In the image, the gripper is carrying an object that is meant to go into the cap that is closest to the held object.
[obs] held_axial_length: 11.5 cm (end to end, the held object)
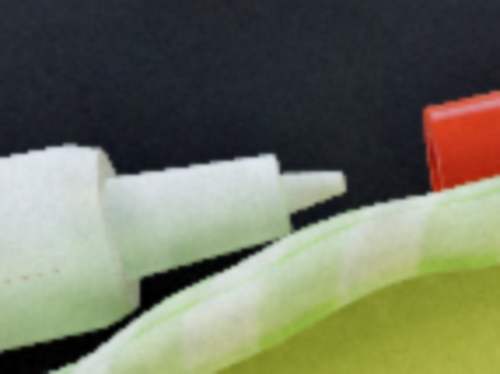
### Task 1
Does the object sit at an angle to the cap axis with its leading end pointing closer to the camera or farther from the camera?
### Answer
Farther
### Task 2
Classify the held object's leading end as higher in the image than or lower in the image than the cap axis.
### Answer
Higher
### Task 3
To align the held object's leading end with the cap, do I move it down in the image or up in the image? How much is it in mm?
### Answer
2.2 mm down
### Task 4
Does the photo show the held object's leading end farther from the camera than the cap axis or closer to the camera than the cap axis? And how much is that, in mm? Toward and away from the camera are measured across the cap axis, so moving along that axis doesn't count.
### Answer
Hard to tell from this view: probably between 4.0 mm closer and 17.0 mm farther. A closer look or another angle would help.
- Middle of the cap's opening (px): [438, 188]
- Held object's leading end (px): [344, 181]
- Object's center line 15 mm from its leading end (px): [193, 213]
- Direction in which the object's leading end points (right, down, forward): [0.97, -0.21, 0.13]
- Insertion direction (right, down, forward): [0.98, -0.17, 0.06]
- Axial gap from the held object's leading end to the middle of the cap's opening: 9.0 mm
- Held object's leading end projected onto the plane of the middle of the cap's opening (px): [433, 166]
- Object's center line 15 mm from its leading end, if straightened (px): [193, 207]
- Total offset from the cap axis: 2.3 mm
